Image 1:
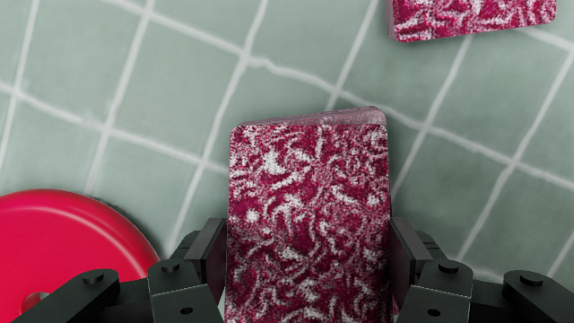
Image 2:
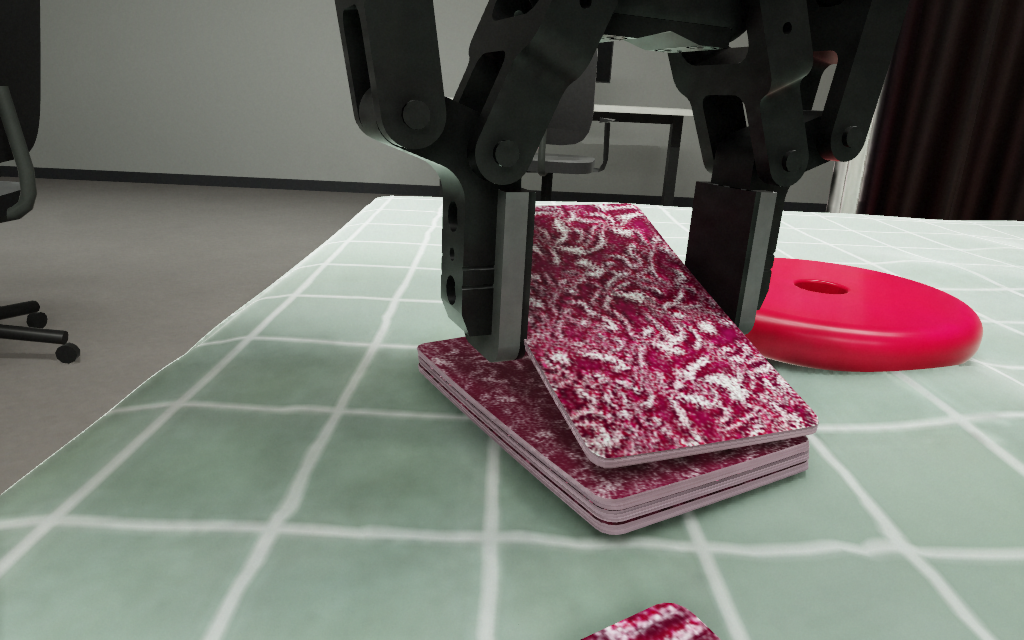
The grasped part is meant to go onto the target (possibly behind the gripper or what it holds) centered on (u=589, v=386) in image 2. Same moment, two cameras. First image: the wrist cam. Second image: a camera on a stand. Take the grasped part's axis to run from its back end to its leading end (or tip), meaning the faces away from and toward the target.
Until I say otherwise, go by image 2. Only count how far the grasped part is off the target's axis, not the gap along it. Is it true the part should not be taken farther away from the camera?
Yes
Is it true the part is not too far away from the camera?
No
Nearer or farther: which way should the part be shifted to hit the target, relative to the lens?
Nearer
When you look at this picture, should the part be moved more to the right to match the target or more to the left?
left
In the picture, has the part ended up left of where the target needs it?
No
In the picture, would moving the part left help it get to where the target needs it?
Yes
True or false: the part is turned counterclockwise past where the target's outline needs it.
False
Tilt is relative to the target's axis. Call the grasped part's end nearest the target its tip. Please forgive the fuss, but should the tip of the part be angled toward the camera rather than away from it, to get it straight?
Yes
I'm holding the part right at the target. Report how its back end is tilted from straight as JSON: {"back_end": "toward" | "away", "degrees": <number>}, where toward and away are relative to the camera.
{"back_end": "toward", "degrees": 18}
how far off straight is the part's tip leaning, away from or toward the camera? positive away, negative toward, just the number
+18°
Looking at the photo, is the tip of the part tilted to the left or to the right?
To the left.
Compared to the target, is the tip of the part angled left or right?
Left.
